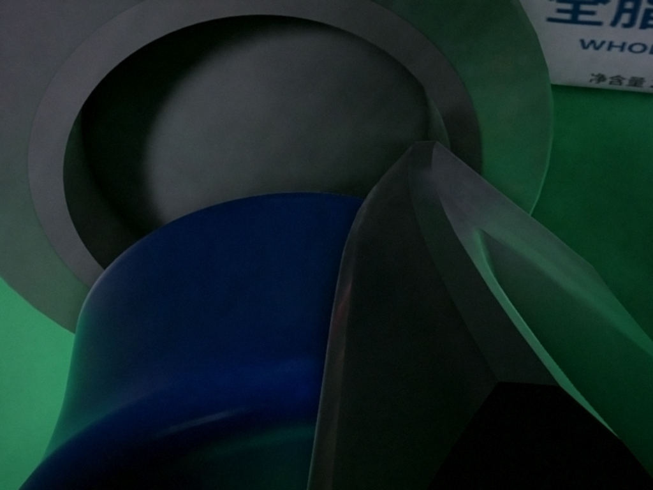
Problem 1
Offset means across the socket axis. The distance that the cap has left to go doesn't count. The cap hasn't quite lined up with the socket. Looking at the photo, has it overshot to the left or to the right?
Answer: It has overshot to the right.
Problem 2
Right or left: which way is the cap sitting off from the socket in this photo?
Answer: right
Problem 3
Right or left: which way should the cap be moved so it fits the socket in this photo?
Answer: left
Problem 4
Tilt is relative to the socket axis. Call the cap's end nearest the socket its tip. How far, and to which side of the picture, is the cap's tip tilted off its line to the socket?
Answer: 2° to the left
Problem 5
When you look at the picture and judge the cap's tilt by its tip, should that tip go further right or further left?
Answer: The tip should go further right.
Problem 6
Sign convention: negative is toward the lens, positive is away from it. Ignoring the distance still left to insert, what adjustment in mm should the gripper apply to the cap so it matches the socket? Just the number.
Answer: -8
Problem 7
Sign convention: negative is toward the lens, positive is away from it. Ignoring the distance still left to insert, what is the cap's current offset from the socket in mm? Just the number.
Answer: 8
